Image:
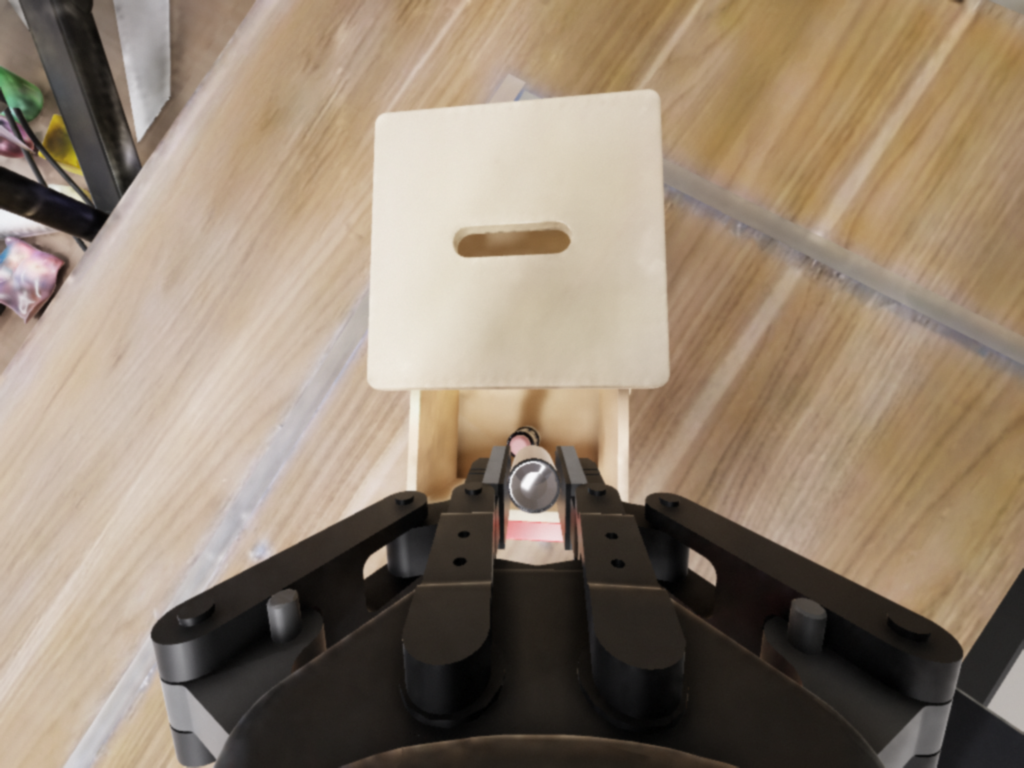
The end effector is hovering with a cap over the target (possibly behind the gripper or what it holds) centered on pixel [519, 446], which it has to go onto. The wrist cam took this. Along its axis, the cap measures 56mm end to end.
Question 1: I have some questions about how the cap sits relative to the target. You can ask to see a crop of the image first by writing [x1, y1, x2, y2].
[490, 420, 590, 520]
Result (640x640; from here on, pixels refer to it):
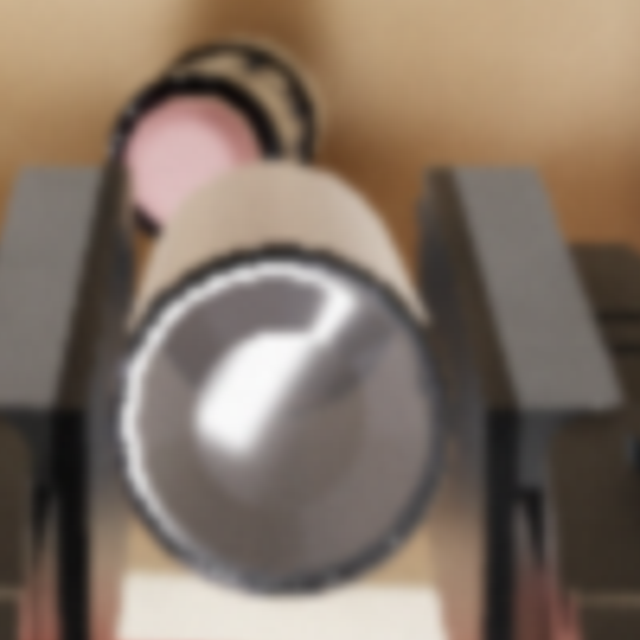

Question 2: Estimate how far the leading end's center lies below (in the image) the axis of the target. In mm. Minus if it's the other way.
6.7

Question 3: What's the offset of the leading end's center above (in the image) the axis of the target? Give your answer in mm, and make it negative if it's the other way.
-6.7

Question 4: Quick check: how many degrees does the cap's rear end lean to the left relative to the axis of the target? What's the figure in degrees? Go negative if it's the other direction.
-3.9

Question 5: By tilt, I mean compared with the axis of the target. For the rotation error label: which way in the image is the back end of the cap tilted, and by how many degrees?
Right, 3.9°

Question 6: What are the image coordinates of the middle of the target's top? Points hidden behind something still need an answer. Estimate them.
(187, 167)

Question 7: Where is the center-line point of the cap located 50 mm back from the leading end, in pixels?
(280, 403)

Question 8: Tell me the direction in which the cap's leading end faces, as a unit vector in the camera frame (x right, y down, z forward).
[0.05, 0.08, 1.00]

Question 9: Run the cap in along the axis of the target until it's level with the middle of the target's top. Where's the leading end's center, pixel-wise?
(296, 247)
